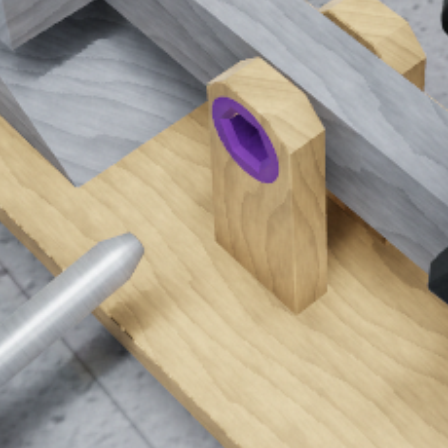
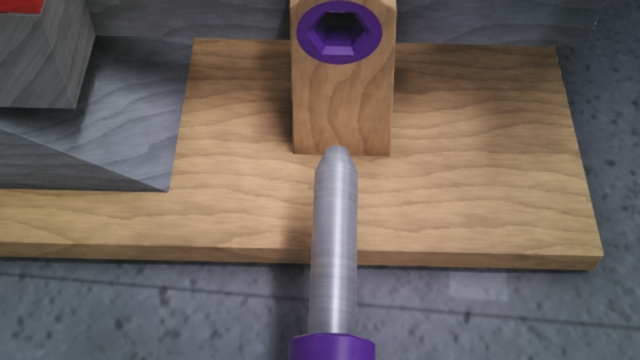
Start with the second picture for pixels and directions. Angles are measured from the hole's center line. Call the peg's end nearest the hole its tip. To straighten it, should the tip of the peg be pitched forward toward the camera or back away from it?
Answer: The tip should be pitched back away from the camera.
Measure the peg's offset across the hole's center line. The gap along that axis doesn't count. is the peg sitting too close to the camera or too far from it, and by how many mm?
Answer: too far from the camera, 7 mm
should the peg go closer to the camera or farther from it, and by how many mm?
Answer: closer to the camera, 7 mm
